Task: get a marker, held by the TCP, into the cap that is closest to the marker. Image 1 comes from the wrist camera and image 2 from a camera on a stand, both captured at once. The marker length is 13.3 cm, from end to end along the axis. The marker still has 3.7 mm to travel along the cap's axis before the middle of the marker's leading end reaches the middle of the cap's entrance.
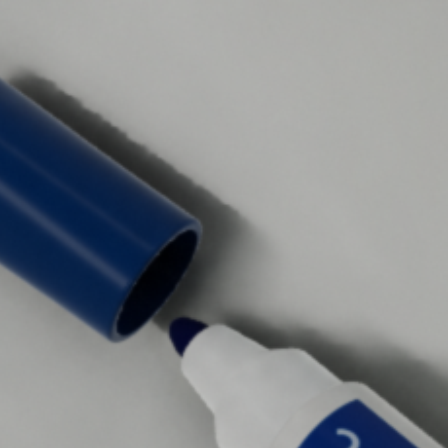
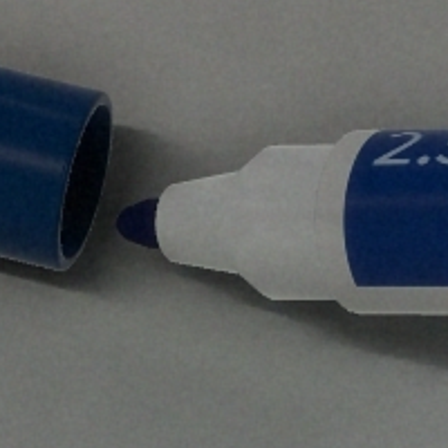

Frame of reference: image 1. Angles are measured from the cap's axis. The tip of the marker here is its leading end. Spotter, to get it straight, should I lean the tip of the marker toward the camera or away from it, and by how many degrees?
Toward the camera, 23°
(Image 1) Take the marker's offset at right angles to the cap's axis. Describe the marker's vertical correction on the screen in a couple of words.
Move it up
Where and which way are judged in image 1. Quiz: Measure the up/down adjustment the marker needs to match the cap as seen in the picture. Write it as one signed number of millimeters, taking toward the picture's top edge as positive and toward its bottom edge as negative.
+3 mm
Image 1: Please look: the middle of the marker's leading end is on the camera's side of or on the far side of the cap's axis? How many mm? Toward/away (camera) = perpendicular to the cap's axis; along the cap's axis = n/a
1 mm to the far side
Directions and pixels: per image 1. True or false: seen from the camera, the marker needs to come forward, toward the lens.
True
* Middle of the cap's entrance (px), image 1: (157, 282)
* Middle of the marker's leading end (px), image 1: (173, 322)
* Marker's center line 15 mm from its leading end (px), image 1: (260, 397)
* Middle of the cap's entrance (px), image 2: (85, 182)
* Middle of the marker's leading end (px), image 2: (116, 223)
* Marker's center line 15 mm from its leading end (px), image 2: (266, 222)
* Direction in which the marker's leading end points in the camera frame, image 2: [-0.85, -0.01, 0.52]
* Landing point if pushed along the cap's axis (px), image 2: (76, 213)
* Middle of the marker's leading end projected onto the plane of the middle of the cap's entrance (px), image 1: (146, 303)
